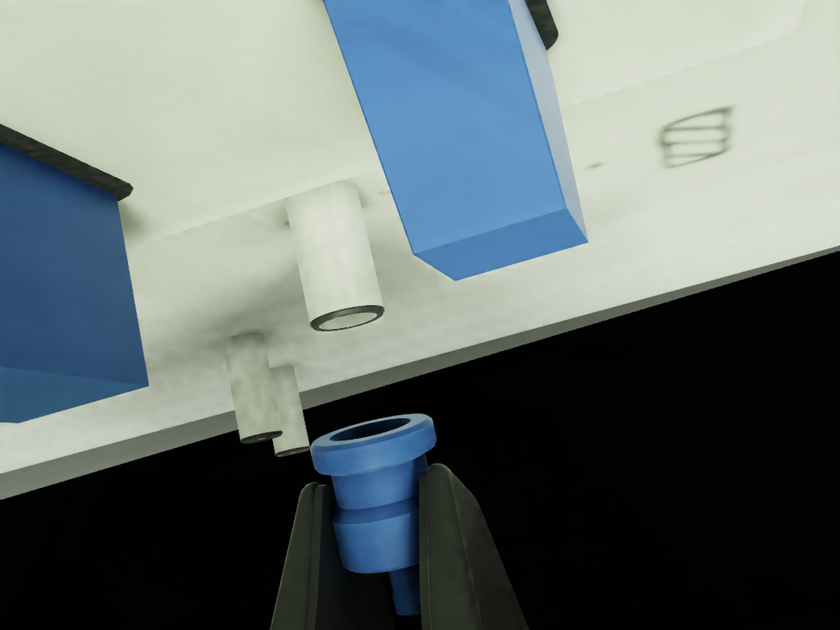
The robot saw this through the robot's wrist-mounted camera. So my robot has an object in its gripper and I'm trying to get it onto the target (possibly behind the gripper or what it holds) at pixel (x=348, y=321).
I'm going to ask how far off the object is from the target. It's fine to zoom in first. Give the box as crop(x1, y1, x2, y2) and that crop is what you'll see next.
crop(90, 130, 590, 630)
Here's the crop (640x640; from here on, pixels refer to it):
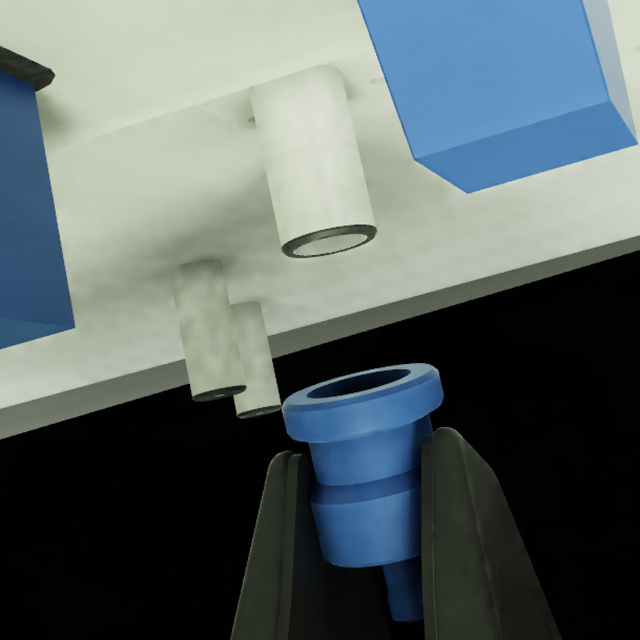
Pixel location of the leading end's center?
(358,383)
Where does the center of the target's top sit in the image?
(330,245)
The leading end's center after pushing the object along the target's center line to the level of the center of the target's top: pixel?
(333,264)
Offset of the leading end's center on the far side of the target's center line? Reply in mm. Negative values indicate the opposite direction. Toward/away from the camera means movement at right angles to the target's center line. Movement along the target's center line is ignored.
8.6
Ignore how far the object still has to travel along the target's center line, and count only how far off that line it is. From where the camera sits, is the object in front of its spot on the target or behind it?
behind
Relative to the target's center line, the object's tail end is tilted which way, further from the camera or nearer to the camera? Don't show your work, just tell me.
Further
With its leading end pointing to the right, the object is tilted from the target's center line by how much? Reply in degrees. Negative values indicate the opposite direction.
-0.8
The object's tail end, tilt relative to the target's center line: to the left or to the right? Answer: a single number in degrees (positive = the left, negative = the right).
-0.8
